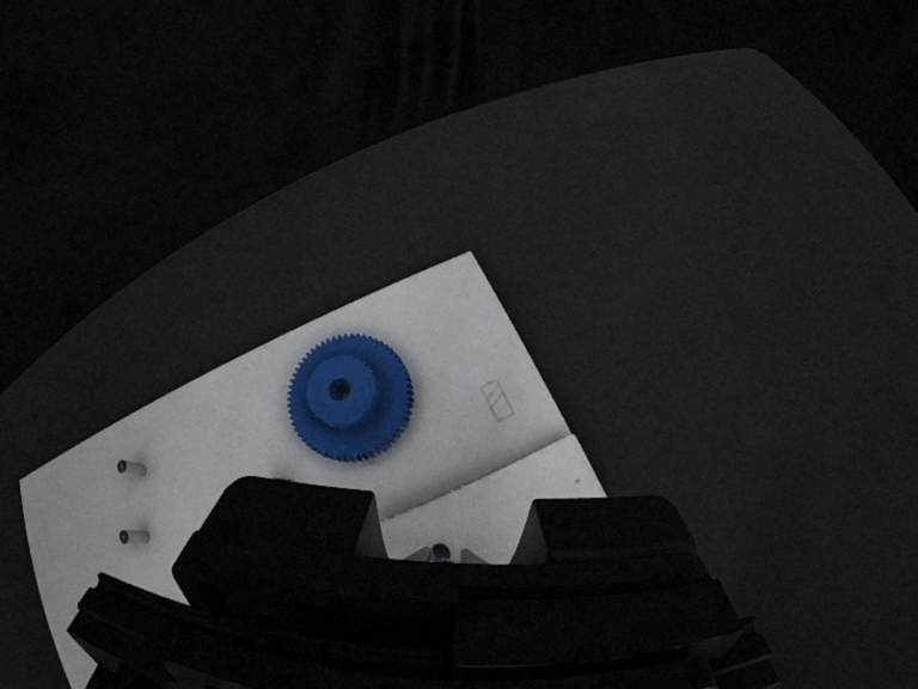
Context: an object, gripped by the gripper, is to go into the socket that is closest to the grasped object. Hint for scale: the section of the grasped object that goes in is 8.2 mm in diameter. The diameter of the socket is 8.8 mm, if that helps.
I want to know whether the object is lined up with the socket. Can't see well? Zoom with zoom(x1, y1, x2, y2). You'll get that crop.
zoom(400, 500, 520, 620)
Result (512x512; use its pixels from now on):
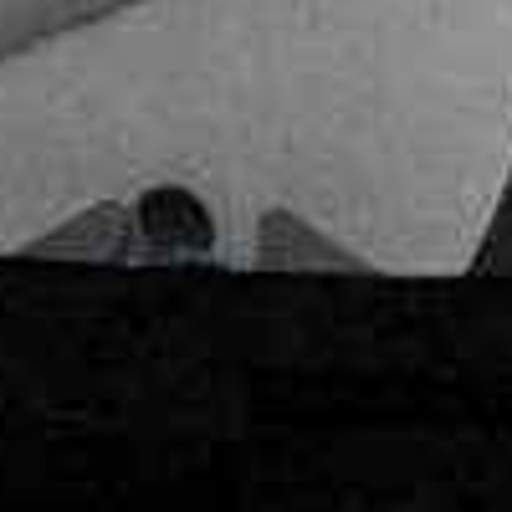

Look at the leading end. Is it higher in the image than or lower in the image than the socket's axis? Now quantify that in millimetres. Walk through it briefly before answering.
Leading end at (180, 280), socket at (167, 230)
Gap along the axis ≈ 1.0 mm
Pushed straight in, it lands at (180, 278)
Its miss has a component of 47.6 px toward the bottom of the picture
Scale that way ≈ 9.63 px/mm
Offset = 47.6 / 9.63 = 4.9 mm
So: 4.9 mm lower
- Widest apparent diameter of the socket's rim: 91 px
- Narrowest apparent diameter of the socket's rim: 86 px
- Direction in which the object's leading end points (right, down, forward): [-0.06, 0.36, 0.93]
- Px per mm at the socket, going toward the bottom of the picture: 9.7
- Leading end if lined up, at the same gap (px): (166, 231)
